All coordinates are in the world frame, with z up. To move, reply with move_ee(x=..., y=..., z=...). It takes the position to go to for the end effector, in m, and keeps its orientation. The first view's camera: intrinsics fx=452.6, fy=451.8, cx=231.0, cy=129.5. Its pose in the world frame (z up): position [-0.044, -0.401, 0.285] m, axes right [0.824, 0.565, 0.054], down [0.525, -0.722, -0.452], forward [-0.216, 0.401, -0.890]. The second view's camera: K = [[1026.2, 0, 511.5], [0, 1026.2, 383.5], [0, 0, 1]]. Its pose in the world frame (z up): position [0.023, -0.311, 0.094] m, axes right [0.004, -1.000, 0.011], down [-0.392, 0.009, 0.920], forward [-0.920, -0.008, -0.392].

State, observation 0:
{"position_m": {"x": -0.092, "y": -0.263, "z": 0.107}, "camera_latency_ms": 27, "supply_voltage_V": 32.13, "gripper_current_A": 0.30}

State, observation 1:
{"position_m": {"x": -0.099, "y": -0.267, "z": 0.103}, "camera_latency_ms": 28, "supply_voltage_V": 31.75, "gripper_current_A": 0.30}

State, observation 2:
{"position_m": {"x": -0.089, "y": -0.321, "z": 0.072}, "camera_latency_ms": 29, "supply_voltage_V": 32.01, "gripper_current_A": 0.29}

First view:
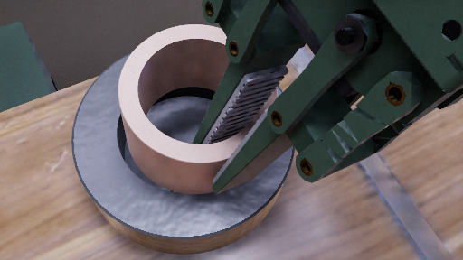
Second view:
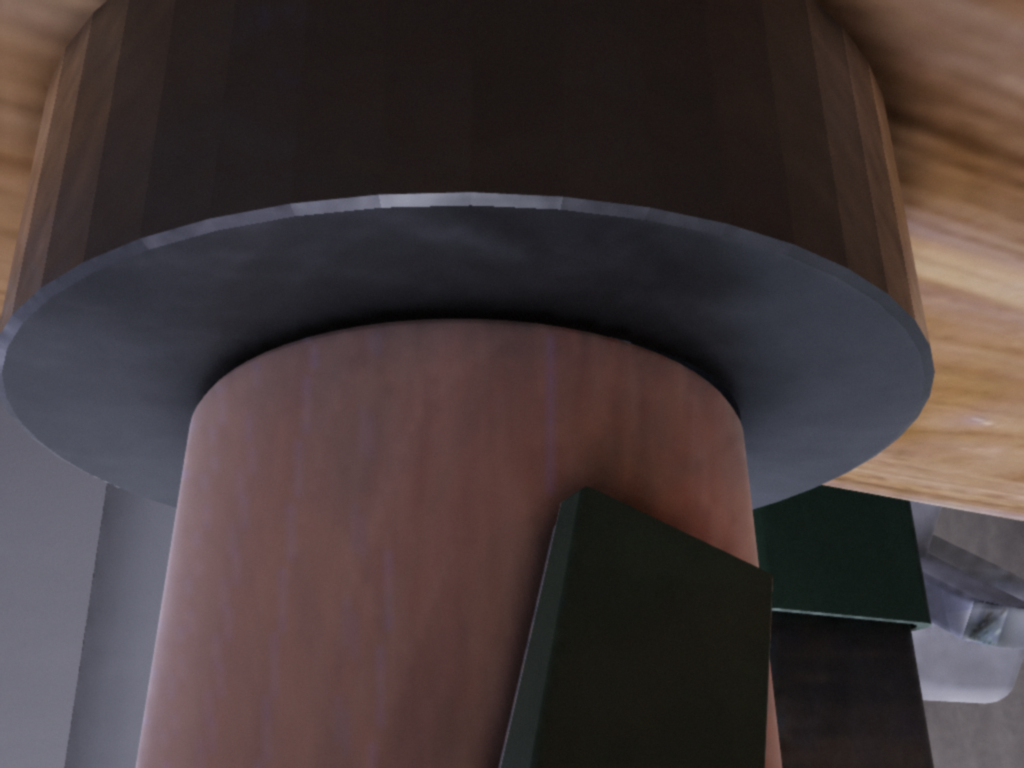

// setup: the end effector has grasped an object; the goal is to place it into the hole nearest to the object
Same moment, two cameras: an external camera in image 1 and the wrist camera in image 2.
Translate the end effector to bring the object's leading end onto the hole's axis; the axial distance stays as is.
move_ee(x=-0.096, y=-0.321, z=0.072)

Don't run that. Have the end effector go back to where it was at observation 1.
move_ee(x=-0.099, y=-0.267, z=0.103)

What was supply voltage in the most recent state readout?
32.01 V
